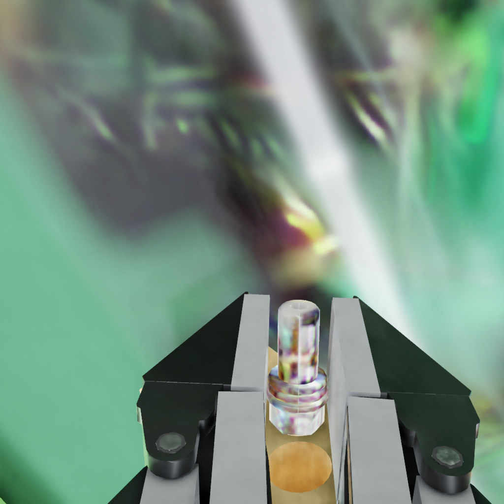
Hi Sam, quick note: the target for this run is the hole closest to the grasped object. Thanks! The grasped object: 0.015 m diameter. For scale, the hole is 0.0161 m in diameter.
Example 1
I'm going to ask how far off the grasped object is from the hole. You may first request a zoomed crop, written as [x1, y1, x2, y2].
[110, 224, 390, 504]
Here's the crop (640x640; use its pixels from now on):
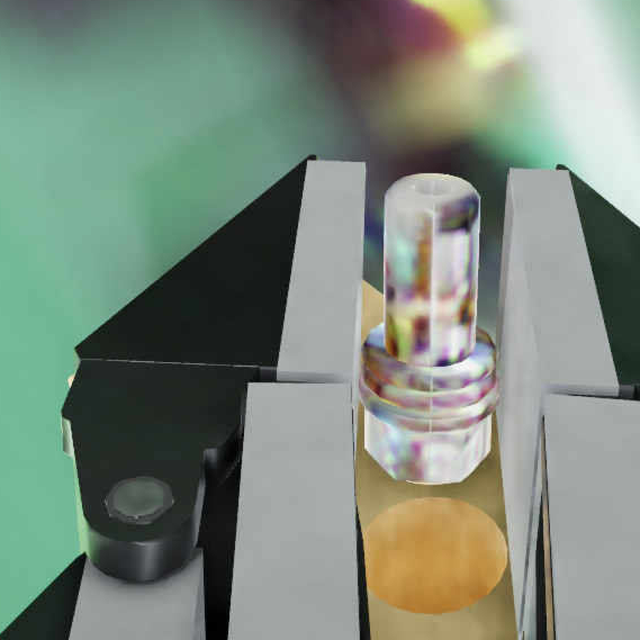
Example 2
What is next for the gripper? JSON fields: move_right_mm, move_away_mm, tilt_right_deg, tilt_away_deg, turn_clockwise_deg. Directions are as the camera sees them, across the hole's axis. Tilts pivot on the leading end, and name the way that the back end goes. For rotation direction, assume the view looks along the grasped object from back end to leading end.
{"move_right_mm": -0.4, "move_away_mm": -4.6, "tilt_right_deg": -5, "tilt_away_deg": -10, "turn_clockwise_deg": 0}
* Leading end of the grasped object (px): (427, 455)
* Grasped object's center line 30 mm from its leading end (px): (432, 197)
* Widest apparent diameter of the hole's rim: 151 px
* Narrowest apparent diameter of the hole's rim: 117 px
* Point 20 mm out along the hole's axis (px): (419, 409)
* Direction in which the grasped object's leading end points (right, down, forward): [0.00, 0.96, 0.29]
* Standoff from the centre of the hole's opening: 9 mm
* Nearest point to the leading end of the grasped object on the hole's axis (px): (426, 487)
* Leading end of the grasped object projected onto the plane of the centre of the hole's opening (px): (432, 519)
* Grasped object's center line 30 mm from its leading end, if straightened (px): (407, 223)
